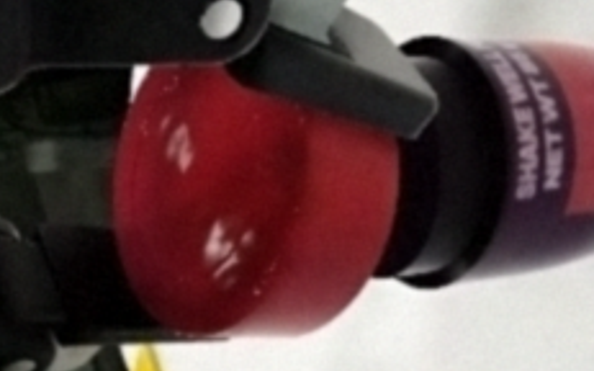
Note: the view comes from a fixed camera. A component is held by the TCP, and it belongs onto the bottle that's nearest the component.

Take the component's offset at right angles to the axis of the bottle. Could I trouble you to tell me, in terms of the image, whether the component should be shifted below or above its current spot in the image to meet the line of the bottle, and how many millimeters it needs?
Above, 3.1 mm

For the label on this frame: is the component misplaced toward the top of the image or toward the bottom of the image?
Bottom

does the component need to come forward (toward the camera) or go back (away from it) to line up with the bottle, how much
back, 5.8 mm

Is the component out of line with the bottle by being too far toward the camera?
Yes

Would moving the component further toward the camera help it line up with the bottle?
No

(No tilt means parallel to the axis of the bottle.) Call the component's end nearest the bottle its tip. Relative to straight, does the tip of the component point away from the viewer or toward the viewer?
away

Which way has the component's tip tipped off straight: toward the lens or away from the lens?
Away from the lens, by 17°.

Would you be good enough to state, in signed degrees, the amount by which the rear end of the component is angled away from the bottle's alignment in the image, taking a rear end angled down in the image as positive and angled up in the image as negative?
-12°
